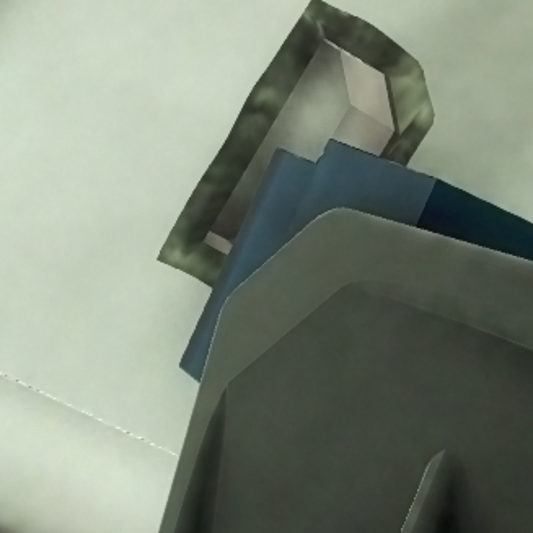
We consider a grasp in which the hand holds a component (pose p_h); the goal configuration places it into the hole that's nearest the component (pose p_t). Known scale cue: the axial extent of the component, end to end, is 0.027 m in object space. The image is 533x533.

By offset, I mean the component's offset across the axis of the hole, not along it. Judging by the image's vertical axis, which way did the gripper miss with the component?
Down
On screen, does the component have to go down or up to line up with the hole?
Up
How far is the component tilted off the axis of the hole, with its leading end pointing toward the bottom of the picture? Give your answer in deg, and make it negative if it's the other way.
+5
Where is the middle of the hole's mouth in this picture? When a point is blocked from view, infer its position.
(313,169)
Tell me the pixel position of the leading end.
(278,278)
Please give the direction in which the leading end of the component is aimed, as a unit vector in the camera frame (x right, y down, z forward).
[-0.38, -0.16, 0.91]
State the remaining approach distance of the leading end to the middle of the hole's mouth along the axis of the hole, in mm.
8.5 mm
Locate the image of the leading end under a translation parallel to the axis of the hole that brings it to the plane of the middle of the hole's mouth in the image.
(241,244)
